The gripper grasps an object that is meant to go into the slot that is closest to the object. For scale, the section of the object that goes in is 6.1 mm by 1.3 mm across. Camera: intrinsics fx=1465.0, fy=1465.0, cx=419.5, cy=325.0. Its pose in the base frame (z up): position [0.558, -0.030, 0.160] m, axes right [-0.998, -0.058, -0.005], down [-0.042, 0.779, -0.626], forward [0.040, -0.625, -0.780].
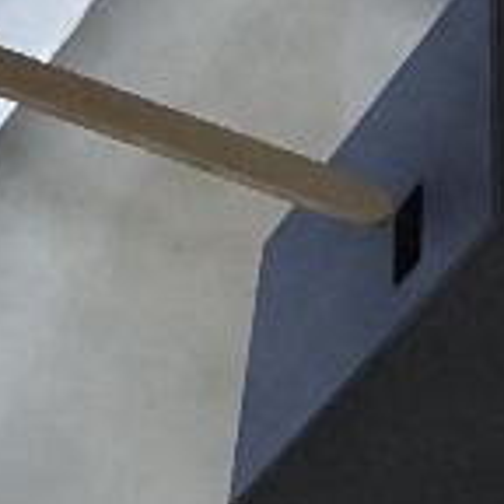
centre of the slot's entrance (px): (407, 235)
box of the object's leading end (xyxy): [384, 188, 392, 235]
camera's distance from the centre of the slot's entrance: 11.9 cm
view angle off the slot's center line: 70 degrees
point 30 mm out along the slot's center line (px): (59, 76)
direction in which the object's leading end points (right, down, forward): [0.92, 0.32, 0.22]
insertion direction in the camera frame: [0.85, 0.37, 0.38]
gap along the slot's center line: 1.2 mm
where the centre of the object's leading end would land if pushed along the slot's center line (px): (401, 217)

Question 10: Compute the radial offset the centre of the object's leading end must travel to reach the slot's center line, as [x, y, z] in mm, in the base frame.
[-0.7, 2.9, 1.1]

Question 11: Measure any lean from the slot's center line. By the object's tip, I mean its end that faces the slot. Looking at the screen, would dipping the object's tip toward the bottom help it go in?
Yes

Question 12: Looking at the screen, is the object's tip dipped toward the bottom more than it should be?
No

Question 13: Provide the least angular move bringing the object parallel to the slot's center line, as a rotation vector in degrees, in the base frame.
[-2, -10, 3]

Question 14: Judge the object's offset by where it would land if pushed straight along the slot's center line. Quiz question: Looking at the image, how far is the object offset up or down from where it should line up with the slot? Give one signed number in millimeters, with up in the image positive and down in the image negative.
+1.1 mm

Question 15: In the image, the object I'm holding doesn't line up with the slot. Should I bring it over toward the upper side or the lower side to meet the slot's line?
lower

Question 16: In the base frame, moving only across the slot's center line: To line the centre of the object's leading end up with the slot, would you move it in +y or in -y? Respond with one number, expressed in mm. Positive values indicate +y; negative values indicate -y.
2.9

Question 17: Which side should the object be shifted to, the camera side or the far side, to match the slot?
The camera side, 3.0 mm.

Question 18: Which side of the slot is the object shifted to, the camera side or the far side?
The far side, 3.0 mm.

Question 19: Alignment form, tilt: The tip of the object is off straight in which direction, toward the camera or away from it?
The tip is off straight by 9° toward the camera.
